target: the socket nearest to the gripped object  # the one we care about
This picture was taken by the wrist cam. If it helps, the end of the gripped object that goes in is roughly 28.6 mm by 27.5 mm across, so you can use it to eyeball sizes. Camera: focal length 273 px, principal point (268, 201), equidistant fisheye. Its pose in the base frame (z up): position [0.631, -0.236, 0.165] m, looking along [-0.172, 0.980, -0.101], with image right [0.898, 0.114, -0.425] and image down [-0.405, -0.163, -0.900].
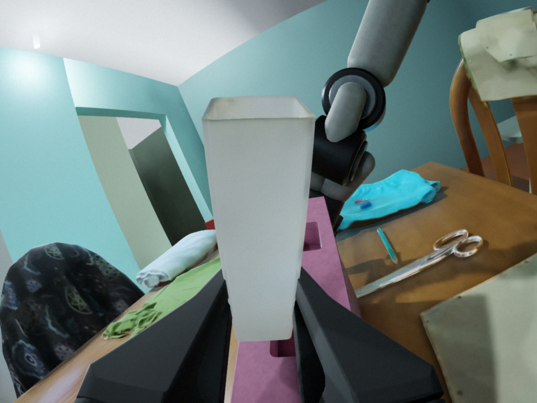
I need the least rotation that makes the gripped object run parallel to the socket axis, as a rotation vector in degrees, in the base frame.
[-5, -11, -3]

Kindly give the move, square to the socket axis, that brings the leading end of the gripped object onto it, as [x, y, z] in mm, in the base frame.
[18.8, -2.8, -6.2]

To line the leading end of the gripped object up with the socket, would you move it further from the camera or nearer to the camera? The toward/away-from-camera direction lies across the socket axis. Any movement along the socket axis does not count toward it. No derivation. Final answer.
Nearer

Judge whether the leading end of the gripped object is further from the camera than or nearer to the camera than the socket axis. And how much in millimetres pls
Further, 7.7 mm

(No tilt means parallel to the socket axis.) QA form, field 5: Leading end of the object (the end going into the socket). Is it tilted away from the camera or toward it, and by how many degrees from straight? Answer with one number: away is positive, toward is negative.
7°

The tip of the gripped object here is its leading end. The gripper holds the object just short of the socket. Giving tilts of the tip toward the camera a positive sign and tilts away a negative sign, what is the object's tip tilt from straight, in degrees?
-7°

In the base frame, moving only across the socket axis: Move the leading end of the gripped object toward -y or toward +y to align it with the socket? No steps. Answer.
-y

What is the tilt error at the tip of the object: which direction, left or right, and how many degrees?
Left, 10°

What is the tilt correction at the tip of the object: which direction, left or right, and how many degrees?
Right, 10°

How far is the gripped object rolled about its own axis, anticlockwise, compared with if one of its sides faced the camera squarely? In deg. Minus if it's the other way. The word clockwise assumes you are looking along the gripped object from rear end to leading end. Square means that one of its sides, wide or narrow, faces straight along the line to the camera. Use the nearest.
2

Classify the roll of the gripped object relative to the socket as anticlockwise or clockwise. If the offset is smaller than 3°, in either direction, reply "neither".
Anticlockwise

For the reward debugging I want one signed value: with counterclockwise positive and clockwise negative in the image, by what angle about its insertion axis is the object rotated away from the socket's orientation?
7°

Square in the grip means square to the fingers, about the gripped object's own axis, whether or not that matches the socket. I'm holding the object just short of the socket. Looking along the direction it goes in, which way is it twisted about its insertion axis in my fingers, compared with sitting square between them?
Counterclockwise

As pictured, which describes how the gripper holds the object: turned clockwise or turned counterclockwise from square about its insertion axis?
It's held turned counterclockwise from square.

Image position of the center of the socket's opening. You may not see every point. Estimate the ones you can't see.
(302, 327)

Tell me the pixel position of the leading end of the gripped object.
(261, 317)

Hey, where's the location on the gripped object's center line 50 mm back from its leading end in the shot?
(259, 248)

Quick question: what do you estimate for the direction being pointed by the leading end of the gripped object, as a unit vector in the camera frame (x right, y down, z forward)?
[0.00, 0.83, 0.56]

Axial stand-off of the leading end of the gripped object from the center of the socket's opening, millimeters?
8.2 mm

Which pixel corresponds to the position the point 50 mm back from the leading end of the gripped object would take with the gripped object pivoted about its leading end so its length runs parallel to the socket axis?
(234, 243)

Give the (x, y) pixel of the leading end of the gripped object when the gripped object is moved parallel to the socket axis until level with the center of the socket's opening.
(265, 326)
